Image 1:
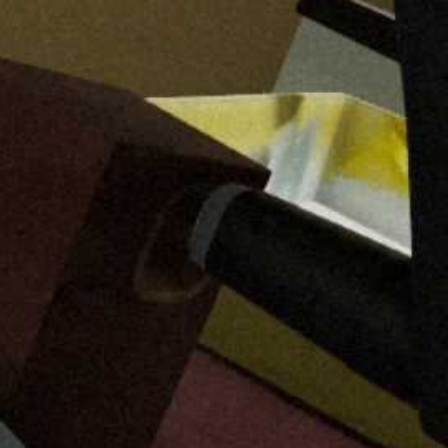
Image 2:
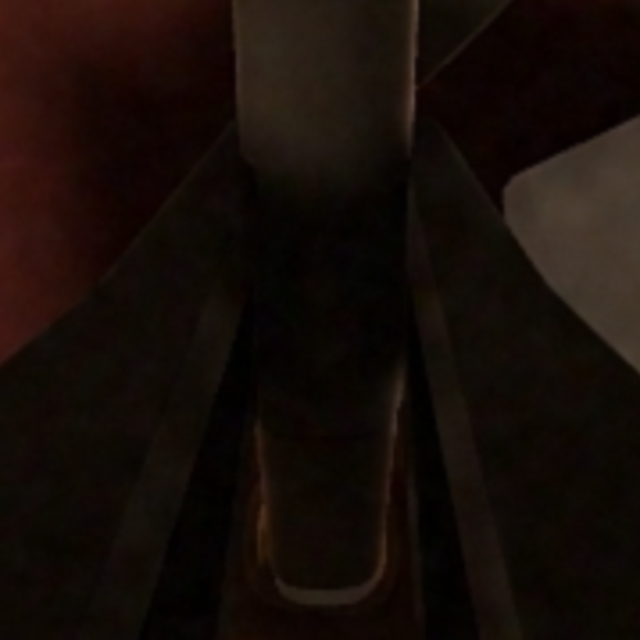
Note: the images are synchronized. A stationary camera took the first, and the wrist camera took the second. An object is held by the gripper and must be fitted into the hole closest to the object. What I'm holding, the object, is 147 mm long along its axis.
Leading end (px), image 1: (217, 221)
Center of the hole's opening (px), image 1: (188, 243)
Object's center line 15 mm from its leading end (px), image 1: (314, 274)
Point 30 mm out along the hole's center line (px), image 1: (370, 361)
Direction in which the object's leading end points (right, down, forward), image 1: [-0.78, -0.43, 0.45]
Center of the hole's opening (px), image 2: (322, 534)
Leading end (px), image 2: (326, 555)
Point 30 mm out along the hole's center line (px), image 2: (352, 321)
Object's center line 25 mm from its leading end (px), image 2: (327, 377)
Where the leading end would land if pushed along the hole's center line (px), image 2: (323, 576)
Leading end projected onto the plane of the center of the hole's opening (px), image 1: (200, 211)
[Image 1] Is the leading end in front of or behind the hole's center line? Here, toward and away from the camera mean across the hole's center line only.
In front
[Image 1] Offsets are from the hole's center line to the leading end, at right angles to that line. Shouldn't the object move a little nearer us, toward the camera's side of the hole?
No
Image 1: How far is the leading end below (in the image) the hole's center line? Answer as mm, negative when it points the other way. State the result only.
-4.3
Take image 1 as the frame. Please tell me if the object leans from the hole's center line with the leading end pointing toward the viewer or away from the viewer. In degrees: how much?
5.0° toward
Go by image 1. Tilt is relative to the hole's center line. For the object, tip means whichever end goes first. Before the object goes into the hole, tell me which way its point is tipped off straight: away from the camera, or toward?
Toward
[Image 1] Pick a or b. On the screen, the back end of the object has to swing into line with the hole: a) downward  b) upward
a
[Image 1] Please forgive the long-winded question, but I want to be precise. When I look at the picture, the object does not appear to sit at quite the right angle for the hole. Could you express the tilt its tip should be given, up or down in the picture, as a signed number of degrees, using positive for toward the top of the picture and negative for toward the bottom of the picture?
+2.8°
